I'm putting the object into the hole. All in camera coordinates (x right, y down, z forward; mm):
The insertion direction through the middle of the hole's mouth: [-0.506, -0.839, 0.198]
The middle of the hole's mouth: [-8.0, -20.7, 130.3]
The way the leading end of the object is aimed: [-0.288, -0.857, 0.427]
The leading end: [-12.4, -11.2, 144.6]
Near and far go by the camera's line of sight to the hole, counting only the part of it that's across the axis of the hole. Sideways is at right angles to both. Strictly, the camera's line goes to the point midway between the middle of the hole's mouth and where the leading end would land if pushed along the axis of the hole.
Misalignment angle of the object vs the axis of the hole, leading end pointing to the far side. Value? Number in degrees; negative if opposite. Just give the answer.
14.3
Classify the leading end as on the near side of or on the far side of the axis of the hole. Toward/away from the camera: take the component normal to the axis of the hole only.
Far side
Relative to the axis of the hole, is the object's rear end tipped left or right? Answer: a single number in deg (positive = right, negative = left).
-11.3
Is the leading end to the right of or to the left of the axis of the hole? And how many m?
Left, 0.009 m
